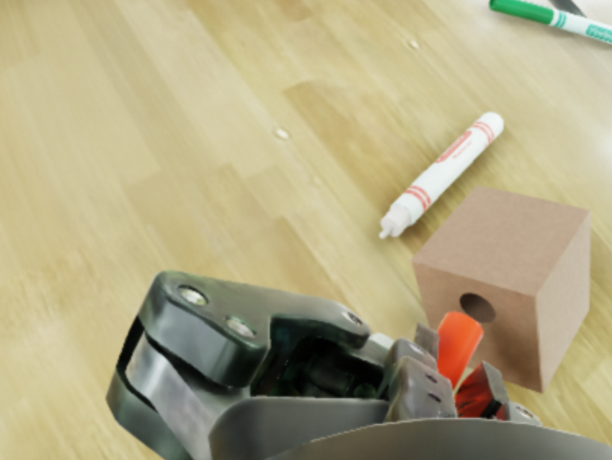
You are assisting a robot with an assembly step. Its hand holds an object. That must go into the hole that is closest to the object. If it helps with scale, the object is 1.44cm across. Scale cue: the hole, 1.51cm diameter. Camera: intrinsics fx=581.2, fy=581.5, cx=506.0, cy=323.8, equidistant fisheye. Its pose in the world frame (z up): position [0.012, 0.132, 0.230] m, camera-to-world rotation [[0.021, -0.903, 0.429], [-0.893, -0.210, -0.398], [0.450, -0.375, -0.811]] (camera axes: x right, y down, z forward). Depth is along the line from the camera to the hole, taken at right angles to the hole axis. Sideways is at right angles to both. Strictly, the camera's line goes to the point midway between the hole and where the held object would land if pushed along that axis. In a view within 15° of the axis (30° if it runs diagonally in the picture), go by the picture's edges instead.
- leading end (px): (464, 324)
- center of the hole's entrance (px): (477, 308)
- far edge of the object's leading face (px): (458, 331)
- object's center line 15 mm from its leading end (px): (445, 360)
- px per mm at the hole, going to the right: 2.7
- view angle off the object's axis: 64°
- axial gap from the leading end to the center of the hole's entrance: 14.5 mm
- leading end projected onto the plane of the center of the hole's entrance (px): (484, 296)
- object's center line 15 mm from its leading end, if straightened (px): (442, 356)
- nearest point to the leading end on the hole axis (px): (458, 336)
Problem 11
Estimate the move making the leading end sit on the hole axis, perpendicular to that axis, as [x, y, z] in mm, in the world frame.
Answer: [-0.7, -1.2, -8.6]
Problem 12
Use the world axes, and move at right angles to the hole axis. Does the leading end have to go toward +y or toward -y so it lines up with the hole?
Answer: -y
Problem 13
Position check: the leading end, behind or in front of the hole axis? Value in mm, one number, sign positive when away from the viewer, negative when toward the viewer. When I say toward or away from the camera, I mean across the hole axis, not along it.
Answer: -8.7
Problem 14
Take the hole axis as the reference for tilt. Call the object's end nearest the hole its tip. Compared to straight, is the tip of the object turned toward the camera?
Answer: Yes
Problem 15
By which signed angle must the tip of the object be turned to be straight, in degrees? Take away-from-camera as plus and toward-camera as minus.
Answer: +6°
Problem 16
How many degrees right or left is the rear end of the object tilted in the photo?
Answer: 6° right.
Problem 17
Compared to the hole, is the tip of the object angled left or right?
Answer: Left.
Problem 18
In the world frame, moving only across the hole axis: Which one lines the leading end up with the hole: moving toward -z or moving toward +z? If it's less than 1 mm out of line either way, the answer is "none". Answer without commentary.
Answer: -z
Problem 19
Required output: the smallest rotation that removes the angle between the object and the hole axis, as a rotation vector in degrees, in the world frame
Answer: [2, 5, -7]
